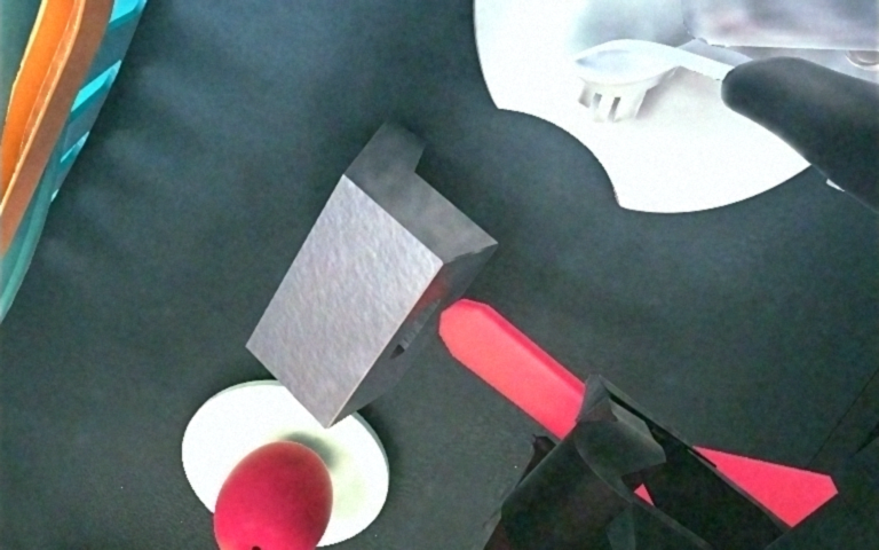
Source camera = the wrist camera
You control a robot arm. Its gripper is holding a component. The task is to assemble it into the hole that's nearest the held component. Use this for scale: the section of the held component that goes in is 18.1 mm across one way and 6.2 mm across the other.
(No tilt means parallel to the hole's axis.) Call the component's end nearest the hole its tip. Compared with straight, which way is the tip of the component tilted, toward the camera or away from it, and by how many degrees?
Away from the camera, 3.3°
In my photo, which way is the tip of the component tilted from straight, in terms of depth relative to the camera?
Away from the camera
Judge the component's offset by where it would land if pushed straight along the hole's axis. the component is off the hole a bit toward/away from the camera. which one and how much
away, 2.5 mm
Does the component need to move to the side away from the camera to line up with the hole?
No
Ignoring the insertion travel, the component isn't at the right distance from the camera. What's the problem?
It's too far from the camera.
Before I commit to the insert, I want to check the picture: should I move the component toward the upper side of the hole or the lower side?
Move it toward the lower side in the picture.
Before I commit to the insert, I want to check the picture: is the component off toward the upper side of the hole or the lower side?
It's off toward the upper side in the picture.
